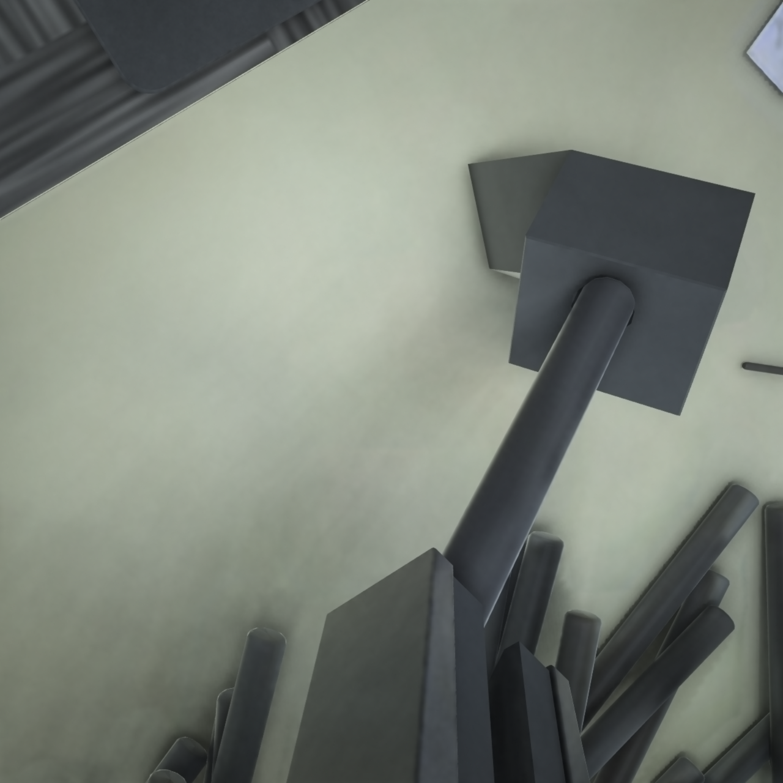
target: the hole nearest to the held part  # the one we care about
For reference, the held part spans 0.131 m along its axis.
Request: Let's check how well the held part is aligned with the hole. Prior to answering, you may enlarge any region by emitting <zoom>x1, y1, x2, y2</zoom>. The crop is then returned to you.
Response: <zoom>510, 190, 740, 420</zoom>
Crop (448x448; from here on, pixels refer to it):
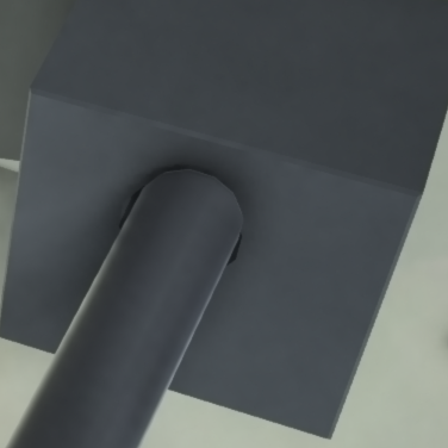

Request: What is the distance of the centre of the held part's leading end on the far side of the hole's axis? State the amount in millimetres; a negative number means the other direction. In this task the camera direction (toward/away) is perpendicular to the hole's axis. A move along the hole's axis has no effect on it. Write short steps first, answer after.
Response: Leading end at (195, 203), hole at (179, 230)
Gap along the axis ≈ 1.6 mm
Pushed straight in, it lands at (199, 194)
Its miss has a component of 41.5 px toward the camera
Scale that way ≈ 7.03 px/mm
Offset = 41.5 / 7.03 = 5.9 mm
Answer: -5.9

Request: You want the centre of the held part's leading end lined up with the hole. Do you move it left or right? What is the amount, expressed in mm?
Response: left, 0.5 mm

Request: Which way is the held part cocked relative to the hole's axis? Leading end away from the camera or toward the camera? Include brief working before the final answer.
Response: If it were straight, the held part would be seen about 42° from end-on
It's seen about 44° from end-on
Its tail end leans 44 - 42 = 2° away from the camera, so its leading end points toward the camera
Answer: toward

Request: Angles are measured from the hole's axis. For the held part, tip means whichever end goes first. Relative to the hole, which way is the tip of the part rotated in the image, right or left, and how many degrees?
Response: Right, 3 degrees

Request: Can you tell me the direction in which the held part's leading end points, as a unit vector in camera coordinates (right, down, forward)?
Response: [0.46, -0.70, 0.55]

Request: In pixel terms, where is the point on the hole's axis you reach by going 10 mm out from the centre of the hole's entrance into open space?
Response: (154, 291)

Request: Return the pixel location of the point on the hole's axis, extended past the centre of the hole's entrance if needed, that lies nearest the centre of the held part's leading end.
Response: (175, 240)

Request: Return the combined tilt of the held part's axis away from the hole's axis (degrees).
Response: 4 deg
